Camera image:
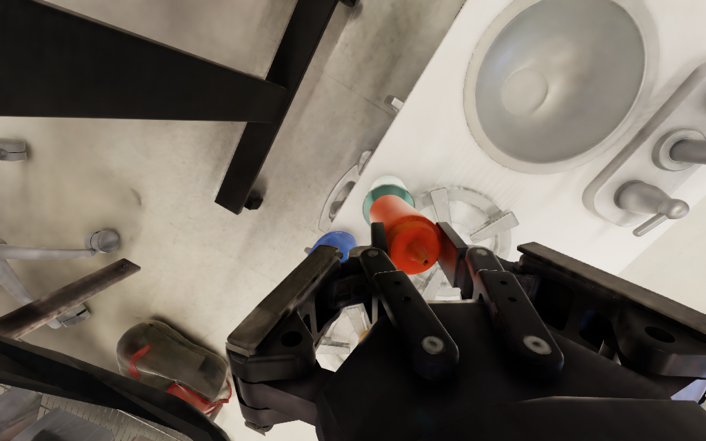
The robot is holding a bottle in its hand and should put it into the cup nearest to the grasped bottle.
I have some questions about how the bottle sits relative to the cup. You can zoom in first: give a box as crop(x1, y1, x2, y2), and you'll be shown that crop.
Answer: crop(300, 150, 470, 320)
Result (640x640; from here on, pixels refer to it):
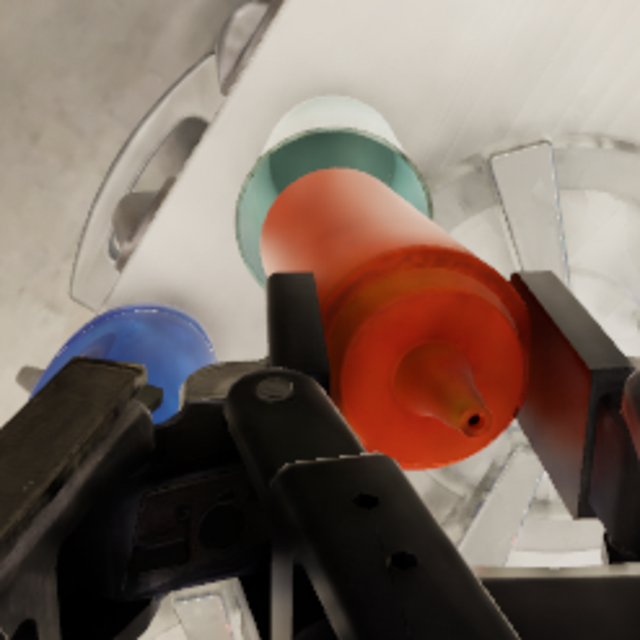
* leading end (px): [334, 242]
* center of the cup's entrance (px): [333, 225]
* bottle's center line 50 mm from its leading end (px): [377, 301]
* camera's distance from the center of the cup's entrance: 25.3 cm
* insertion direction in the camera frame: [0.11, -0.32, 0.94]
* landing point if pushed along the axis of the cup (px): [334, 227]
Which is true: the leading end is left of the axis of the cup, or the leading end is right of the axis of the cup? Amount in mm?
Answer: right, 0.2 mm
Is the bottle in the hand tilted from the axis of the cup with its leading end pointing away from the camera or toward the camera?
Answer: away
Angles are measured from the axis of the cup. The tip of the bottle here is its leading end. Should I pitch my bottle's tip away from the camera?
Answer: No.
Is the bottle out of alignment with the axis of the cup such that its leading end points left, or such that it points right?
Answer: left
